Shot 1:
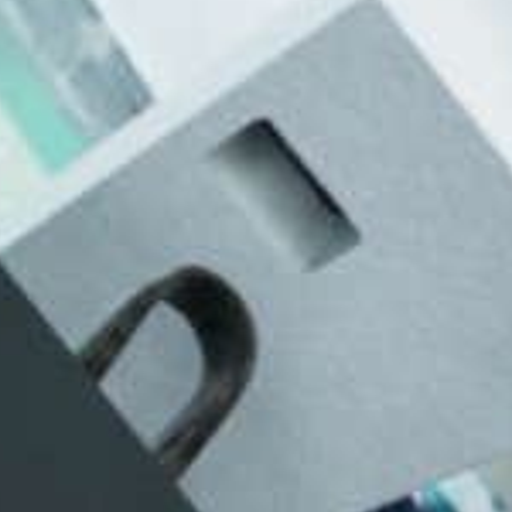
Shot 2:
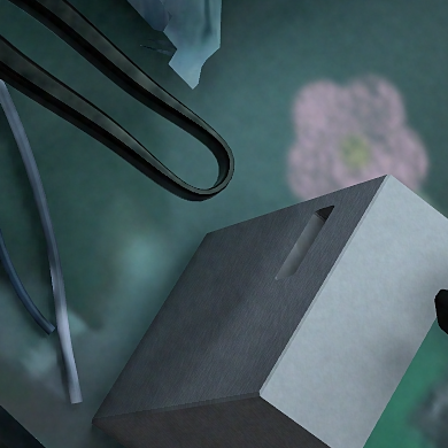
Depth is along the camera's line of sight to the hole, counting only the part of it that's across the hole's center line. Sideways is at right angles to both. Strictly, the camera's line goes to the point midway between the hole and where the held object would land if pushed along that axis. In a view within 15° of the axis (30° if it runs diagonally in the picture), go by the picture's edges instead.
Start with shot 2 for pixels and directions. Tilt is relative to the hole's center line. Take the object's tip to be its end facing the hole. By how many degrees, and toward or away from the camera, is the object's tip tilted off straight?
6 degrees, toward the camera.

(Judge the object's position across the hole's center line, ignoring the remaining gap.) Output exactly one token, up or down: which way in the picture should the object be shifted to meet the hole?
up

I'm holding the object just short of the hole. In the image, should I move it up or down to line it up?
up

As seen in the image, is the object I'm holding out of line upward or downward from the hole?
downward
